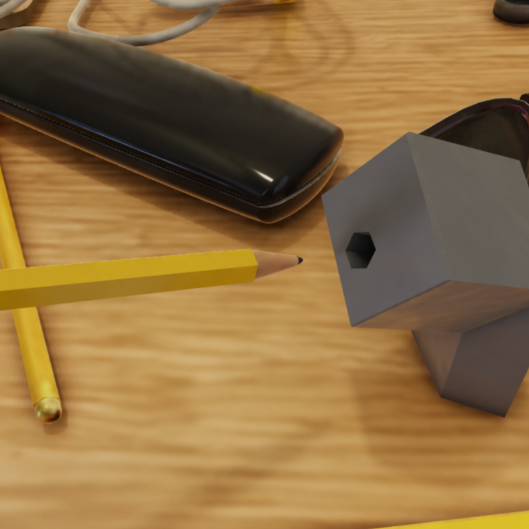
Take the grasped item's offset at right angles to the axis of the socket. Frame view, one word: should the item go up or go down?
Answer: up

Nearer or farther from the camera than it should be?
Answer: farther

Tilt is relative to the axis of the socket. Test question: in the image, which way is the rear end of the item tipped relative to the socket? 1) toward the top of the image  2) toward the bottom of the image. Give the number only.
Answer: 2

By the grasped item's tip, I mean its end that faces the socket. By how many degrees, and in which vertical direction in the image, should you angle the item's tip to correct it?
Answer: 9° down

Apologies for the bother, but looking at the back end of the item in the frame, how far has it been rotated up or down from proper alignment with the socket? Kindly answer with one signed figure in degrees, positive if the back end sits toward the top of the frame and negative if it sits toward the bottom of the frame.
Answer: -9°
